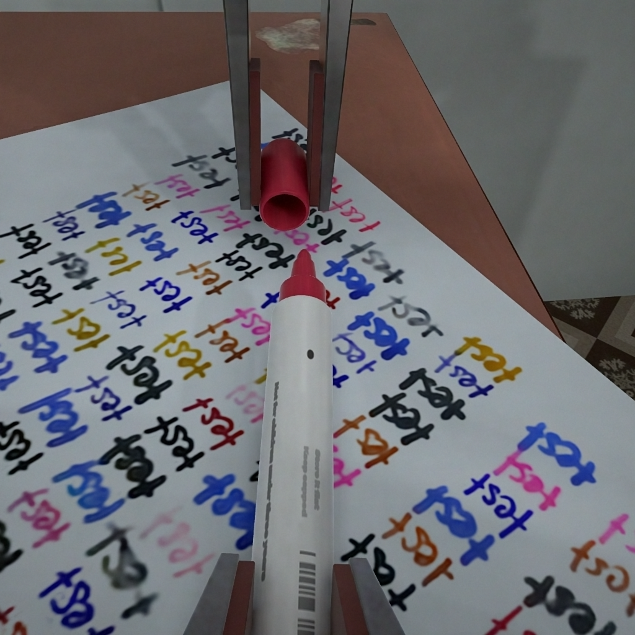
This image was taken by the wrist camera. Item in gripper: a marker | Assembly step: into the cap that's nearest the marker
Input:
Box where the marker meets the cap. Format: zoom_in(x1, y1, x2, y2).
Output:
zoom_in(220, 130, 390, 300)
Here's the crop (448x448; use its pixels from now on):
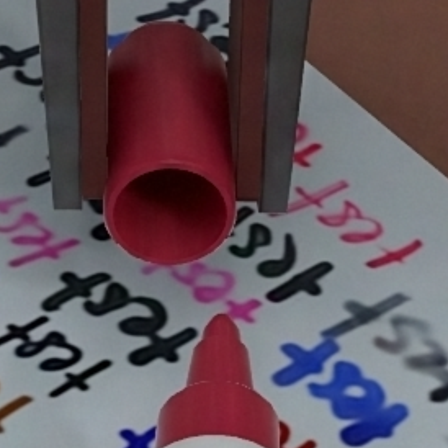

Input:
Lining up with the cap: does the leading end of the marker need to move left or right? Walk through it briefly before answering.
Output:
Leading end at (222, 315), cap at (170, 215)
Gap along the axis ≈ 19.2 mm
Pushed straight in, it lands at (215, 212)
Its miss has a component of 45.7 px right
Scale that way ≈ 8.17 px/mm
Offset = 45.7 / 8.17 = 5.6 mm
=> left

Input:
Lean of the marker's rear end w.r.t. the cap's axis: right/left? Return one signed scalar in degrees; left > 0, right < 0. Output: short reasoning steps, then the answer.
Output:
Leading end at (222, 315)
10 mm back along its center line: (220, 376)
If it were straight, that would be at (226, 375)
The difference has a component of 6.0 px left
At about 9.04 px/mm, that's 6.0 / 9.04 = 0.7 mm
Its rear end leans asin(0.7 / 10) = 4° that way, so its leading end points right
=> 4
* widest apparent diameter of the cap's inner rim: 114 px
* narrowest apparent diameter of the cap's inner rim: 91 px
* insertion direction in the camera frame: [-0.06, -0.73, 0.68]
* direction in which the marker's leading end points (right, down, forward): [0.01, -0.74, 0.67]
